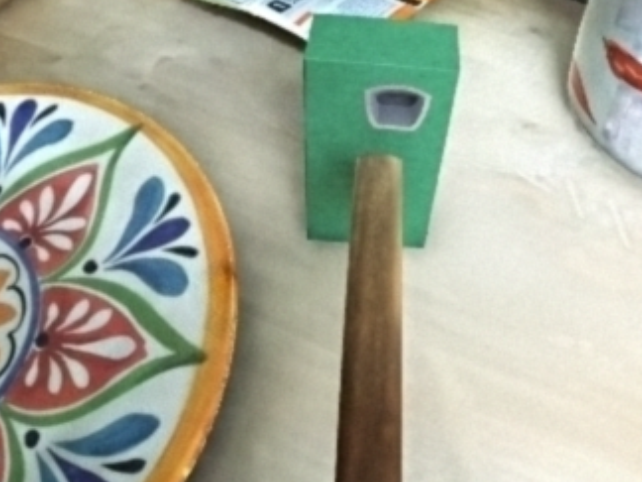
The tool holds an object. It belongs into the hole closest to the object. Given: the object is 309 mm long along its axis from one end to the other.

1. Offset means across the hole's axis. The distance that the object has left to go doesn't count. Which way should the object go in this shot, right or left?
It should go right.
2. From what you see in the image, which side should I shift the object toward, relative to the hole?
The right
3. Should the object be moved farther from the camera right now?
No
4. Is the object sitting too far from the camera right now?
Yes
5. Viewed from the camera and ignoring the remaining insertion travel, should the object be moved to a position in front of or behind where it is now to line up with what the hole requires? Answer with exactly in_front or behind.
in_front
